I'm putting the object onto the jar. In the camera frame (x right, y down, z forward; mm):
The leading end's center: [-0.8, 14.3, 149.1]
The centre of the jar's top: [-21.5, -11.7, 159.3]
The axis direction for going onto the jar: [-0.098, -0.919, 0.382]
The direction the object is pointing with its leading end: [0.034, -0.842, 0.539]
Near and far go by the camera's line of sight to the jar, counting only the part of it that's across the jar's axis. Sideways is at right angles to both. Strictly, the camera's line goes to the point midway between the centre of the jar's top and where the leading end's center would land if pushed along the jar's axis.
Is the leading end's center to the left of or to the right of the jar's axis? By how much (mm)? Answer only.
right, 18 mm

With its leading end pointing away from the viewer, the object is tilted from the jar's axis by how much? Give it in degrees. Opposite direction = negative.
9.8

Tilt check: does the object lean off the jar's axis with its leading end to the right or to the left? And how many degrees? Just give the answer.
right, 7.9 degrees
